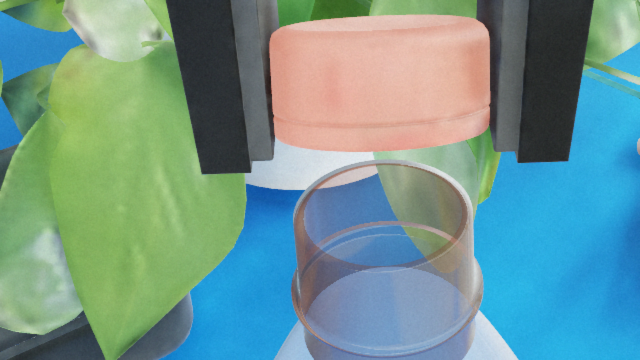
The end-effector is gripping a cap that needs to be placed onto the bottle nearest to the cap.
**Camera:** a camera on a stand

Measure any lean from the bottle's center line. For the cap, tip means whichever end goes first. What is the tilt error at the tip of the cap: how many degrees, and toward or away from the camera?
25.2° toward the camera

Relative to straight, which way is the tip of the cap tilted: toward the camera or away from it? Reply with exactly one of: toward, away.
toward

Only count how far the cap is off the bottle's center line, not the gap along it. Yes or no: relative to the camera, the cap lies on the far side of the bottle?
Yes

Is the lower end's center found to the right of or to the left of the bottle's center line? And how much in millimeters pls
0.4 mm right

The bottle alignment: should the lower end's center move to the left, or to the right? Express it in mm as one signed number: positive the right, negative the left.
-0.4
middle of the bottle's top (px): [382, 212]
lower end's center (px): [381, 131]
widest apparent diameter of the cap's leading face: 215 px
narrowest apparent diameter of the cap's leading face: 38 px
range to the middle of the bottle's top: 15.4 cm
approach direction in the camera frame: [0.08, 0.79, 0.61]
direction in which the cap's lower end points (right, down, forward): [0.05, 0.97, 0.22]
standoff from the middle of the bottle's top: 10.9 mm
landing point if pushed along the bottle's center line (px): [384, 193]
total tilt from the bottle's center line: 25.2°
